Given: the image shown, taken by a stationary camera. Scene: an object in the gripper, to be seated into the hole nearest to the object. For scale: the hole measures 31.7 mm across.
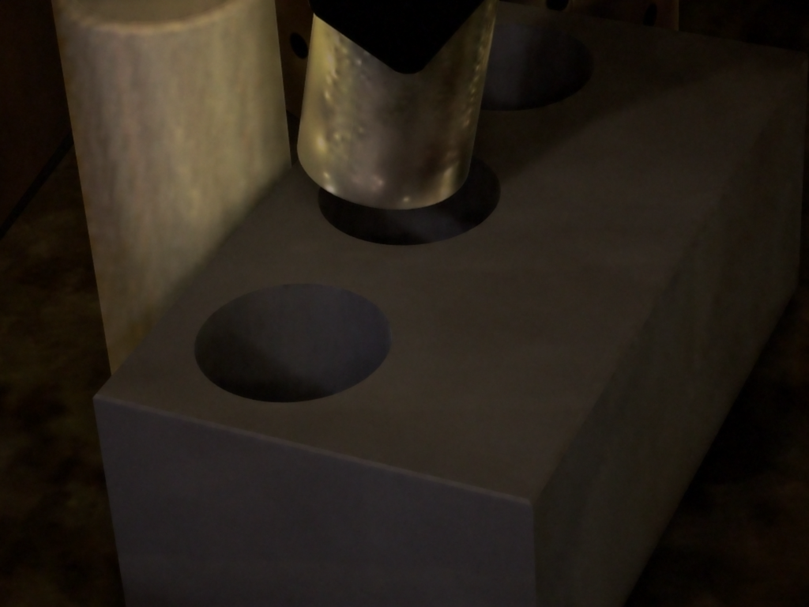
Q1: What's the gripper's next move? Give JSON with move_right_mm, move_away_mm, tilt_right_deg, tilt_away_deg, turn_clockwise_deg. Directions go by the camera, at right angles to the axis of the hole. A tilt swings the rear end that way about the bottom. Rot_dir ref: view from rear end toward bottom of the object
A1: {"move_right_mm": 4.1, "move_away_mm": -0.3, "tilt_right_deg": -10, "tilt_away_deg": 3, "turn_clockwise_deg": 0}
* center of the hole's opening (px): (409, 193)
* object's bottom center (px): (382, 159)
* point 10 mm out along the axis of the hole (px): (406, 144)
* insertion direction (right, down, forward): [0.05, 0.81, 0.58]
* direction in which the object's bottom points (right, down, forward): [-0.13, 0.78, 0.61]
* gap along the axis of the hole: 7 mm
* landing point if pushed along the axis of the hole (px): (385, 194)
